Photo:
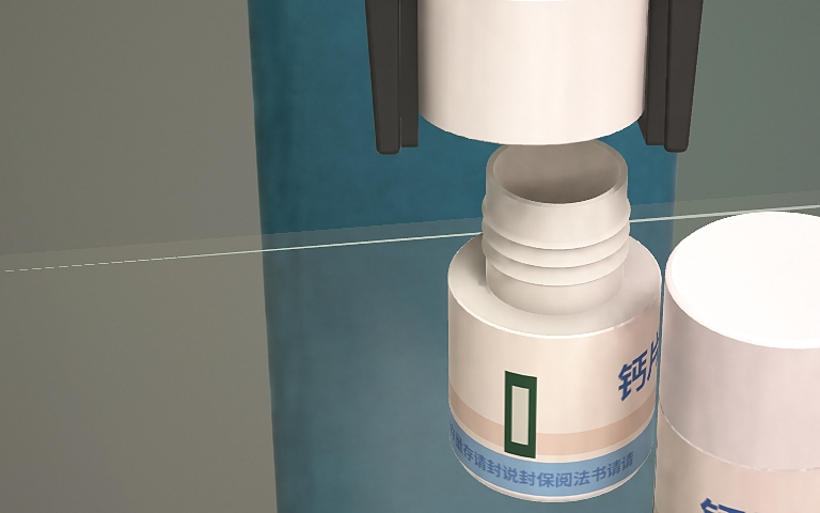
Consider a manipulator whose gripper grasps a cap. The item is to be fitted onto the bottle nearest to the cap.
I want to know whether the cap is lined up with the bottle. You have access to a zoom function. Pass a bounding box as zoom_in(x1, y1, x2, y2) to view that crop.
zoom_in(310, 0, 680, 370)
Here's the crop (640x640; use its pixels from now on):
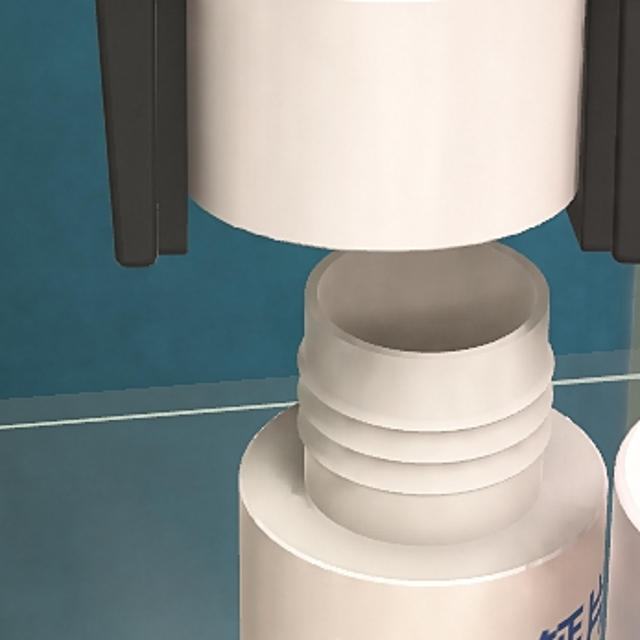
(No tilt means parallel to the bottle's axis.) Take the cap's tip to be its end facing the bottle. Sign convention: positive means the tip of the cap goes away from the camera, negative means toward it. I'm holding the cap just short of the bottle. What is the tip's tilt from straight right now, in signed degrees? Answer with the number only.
-9
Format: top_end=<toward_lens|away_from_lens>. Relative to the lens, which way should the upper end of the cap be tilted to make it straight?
top_end=toward_lens
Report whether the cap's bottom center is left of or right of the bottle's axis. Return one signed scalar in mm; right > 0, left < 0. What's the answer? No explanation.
-5.1
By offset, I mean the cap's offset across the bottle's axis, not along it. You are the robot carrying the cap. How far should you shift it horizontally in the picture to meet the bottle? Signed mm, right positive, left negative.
+5.1 mm
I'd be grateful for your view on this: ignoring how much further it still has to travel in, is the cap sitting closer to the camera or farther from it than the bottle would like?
closer
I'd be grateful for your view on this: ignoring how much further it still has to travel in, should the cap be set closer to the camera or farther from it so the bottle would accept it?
farther
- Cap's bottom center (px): (379, 178)
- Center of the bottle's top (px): (427, 292)
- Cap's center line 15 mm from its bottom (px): (382, 37)
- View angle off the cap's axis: 69 deg
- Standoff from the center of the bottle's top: 20.7 mm
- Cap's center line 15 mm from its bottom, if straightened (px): (381, 47)
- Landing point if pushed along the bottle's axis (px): (377, 350)
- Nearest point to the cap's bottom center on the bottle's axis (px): (430, 122)
